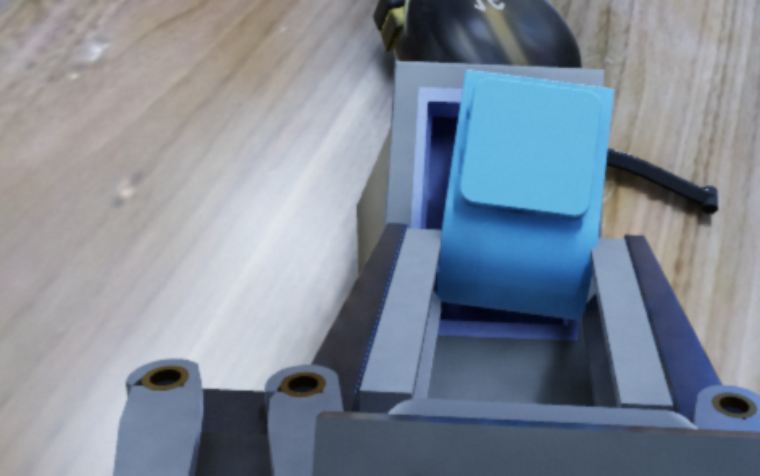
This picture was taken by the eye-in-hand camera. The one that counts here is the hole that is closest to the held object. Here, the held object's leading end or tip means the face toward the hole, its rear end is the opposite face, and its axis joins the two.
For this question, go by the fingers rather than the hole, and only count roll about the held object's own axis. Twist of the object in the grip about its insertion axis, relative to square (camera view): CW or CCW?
CW
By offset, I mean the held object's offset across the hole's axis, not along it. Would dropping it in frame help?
Yes
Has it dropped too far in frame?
No
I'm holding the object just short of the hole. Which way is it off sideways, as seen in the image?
Right.
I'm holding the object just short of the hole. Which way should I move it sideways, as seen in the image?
Left.
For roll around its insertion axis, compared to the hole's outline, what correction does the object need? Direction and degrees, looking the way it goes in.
Counterclockwise 5.3°
